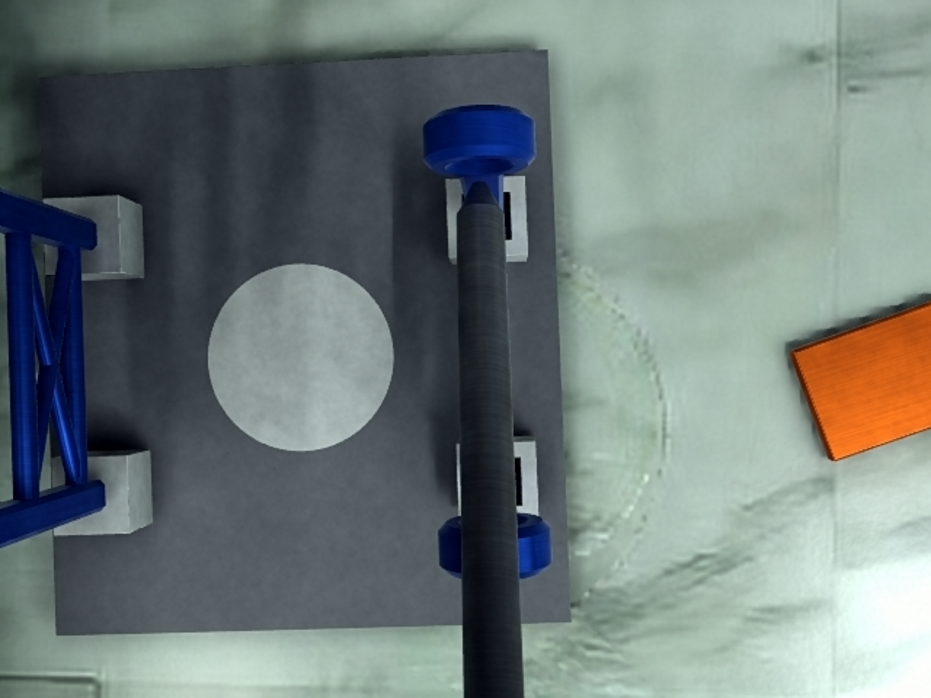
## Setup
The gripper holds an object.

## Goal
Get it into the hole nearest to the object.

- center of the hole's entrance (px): (480, 166)
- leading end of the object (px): (479, 185)
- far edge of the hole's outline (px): (480, 174)
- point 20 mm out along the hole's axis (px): (483, 246)
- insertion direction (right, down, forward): [-0.04, -1.00, 0.02]
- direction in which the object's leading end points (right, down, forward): [-0.02, -0.92, 0.40]
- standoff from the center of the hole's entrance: 0.41 cm
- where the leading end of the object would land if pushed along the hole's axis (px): (478, 169)
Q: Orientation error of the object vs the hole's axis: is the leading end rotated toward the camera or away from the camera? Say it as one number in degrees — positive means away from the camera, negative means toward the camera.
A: 23
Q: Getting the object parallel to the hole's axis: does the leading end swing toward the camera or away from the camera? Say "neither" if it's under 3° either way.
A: toward
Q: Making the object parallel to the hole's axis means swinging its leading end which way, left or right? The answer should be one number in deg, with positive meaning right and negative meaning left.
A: -1
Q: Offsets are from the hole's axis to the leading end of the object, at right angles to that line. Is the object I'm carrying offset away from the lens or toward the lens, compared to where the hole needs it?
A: It's offset away from the lens.
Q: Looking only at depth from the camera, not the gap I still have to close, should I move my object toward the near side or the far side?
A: Toward the near side.
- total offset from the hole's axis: 0.25 cm
